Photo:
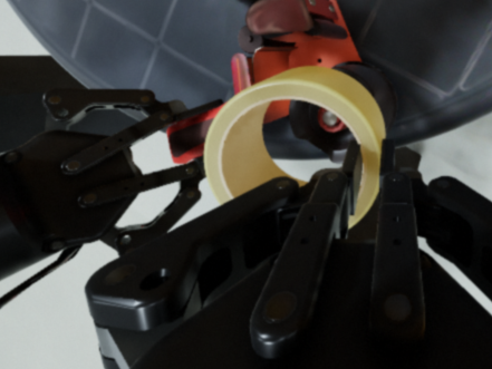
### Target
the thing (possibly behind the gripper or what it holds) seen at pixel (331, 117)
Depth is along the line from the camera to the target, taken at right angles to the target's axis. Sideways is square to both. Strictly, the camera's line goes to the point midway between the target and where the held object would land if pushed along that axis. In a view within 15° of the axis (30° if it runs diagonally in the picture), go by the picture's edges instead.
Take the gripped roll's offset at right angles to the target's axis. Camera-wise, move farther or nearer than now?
Nearer
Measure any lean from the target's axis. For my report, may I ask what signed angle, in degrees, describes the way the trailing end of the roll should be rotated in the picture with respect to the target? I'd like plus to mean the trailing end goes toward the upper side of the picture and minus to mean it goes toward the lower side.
+10.7°
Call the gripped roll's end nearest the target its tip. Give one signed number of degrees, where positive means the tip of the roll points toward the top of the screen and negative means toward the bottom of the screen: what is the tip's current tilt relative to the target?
10.7
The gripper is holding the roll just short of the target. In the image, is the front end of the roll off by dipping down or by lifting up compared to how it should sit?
up
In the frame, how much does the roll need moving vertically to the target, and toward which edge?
4.9 mm, toward the top edge
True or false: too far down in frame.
True
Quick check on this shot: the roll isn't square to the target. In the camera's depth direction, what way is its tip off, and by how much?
Away from the camera, 6.8°
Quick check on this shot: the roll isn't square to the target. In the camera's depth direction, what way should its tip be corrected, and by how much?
Toward the camera, 6.8°
